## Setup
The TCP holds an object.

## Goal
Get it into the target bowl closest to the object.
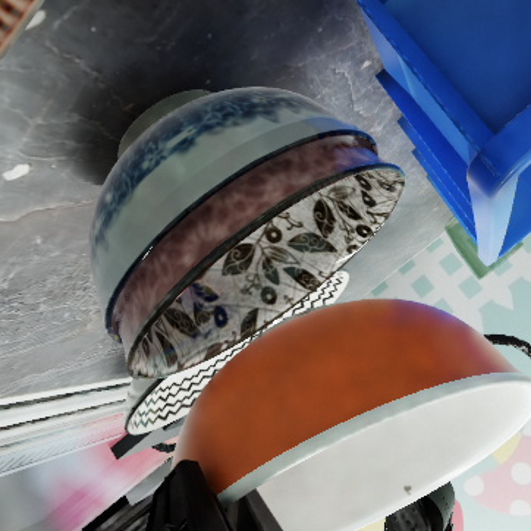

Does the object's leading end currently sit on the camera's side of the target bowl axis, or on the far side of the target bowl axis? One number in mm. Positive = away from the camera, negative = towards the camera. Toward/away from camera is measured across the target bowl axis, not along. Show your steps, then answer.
Leading end at [306, 347], target bowl at [278, 279]
Gap along the axis ≈ 26.0 mm
Pushed straight in, it lands at [263, 288]
Its miss has a component of 1.2 px towards the camera
Scale that way ≈ 0.7 px/mm
Offset = 1.2 / 0.7 = 1.7 mm
Final answer: -1.7
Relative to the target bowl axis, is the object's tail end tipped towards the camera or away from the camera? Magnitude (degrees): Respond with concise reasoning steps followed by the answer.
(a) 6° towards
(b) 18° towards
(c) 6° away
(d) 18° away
If it were straight, the object would be seen about 83° from end-on
It's seen about 65° from end-on
Its tail end leans 83 - 65 = 18° towards the camera, so its leading end points away from the camera
Final answer: b
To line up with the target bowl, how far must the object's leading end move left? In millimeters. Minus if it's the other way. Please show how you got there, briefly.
Leading end at [306, 347], target bowl at [278, 279]
Gap along the axis ≈ 26.0 mm
Pushed straight in, it lands at [263, 288]
Its miss has a component of 17.1 px left
Scale that way ≈ 2.8 px/mm
Offset = 17.1 / 2.8 = 6.1 mm
Final answer: -6.1
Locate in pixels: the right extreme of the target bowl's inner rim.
[400, 189]
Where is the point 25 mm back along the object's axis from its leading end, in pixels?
[335, 412]
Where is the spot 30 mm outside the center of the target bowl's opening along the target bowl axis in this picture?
[327, 346]
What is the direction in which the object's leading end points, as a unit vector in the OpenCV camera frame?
[-0.38, -0.73, 0.57]
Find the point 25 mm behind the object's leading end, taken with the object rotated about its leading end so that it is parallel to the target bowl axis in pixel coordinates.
[350, 408]
